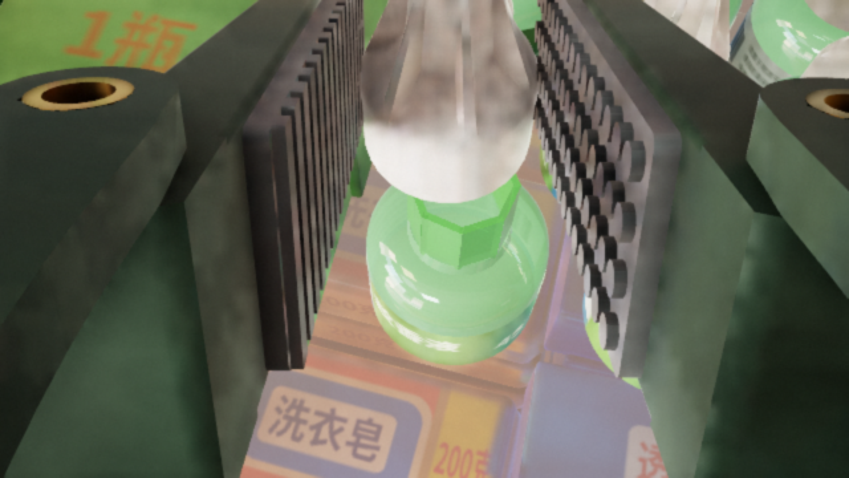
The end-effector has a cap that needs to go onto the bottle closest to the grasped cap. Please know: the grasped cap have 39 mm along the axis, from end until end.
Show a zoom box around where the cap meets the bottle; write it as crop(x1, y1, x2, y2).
crop(230, 0, 640, 410)
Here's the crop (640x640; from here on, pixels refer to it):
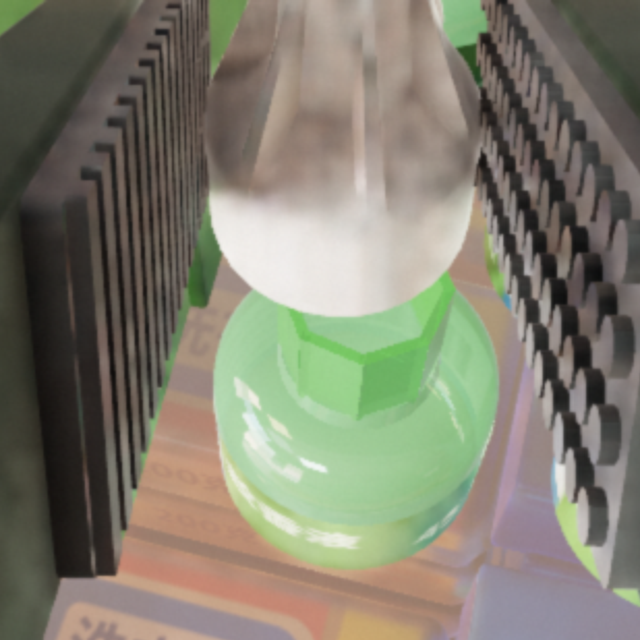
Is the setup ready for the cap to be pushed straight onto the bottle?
Not yet. Shift the cap 3.8 mm to the right and 3.0 mm further from the camera. Then slide it straight on.
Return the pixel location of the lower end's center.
(339, 202)
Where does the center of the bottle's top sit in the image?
(366, 285)
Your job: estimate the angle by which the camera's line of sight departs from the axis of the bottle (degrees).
30
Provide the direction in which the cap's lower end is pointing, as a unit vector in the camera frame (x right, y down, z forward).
[0.01, 0.41, 0.91]
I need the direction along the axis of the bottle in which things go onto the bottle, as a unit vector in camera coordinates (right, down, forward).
[-0.01, 0.43, 0.90]
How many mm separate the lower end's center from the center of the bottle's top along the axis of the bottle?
22.2 mm
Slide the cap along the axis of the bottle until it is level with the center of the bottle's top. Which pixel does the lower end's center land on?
(333, 304)
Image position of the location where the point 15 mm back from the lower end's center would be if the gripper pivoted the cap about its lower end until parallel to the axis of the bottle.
(345, 113)
